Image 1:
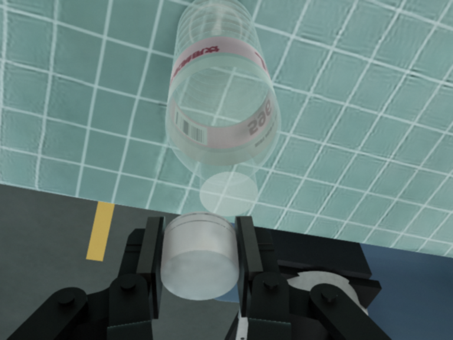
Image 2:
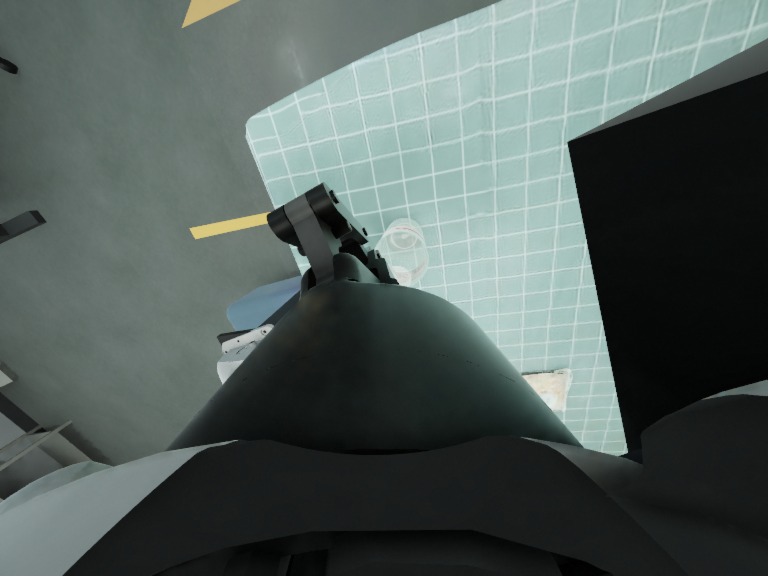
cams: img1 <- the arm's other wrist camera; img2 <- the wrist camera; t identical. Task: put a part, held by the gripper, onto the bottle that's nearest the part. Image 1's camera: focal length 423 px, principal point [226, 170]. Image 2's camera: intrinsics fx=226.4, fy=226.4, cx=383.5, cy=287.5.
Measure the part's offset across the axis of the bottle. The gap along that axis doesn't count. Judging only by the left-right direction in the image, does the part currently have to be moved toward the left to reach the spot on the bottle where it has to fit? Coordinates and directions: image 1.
No

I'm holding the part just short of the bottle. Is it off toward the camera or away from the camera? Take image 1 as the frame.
It's off away from the camera.

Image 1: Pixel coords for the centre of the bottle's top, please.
[228, 194]

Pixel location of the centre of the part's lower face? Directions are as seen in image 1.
[200, 237]

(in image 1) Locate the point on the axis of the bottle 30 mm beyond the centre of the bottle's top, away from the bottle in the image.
[232, 244]

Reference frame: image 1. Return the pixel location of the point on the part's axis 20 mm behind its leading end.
[199, 275]

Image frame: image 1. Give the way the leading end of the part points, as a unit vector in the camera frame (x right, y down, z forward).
[-0.05, -0.60, 0.80]

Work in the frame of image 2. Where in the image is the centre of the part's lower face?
[378, 278]

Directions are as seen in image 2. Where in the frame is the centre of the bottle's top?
[396, 279]

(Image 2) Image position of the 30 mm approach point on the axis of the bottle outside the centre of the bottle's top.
[394, 293]

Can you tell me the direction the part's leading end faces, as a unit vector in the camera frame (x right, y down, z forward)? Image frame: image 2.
[0.12, -0.39, 0.91]

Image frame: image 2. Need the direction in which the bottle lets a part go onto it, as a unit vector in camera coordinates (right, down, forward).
[0.11, -0.39, 0.91]

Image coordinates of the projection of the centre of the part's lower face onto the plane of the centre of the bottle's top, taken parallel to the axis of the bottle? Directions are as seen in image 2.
[381, 271]

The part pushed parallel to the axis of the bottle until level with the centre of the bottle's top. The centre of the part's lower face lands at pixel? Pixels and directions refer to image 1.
[200, 211]
